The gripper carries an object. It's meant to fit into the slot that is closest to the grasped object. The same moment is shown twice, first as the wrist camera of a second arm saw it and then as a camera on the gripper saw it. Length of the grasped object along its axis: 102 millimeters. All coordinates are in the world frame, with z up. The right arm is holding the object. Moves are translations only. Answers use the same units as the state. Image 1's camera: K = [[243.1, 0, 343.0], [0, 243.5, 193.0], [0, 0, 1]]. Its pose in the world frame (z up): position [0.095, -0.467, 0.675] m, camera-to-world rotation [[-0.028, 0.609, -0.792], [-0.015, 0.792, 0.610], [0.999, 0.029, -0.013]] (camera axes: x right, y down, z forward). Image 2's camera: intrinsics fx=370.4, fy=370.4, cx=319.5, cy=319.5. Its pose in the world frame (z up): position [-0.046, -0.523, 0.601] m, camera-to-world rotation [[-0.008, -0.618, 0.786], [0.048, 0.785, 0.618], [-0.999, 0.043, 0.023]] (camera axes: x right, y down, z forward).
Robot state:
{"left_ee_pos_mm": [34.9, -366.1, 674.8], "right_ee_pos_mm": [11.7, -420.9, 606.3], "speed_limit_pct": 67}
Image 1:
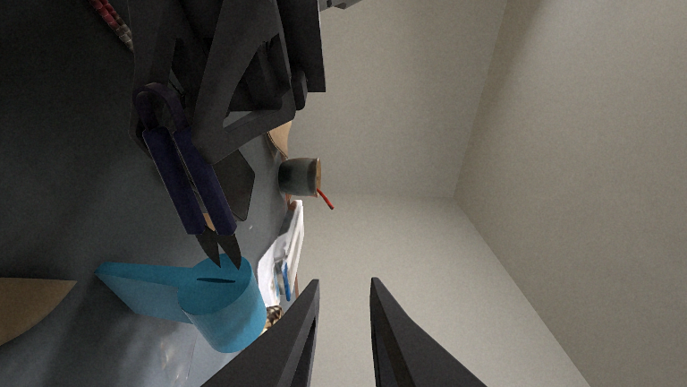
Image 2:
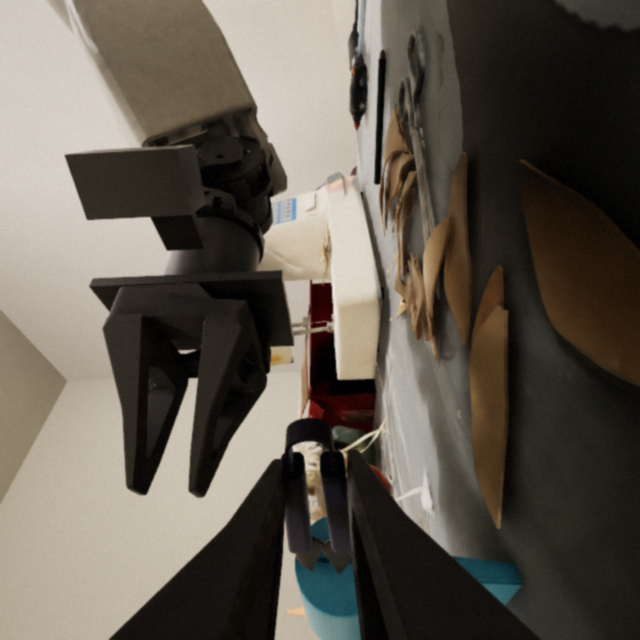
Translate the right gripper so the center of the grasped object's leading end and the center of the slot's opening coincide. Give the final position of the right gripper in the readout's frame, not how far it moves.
[17.4, -417.9, 599.7]
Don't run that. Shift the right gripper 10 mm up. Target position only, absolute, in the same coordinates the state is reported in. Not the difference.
[11.7, -420.9, 616.3]
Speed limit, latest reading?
67%
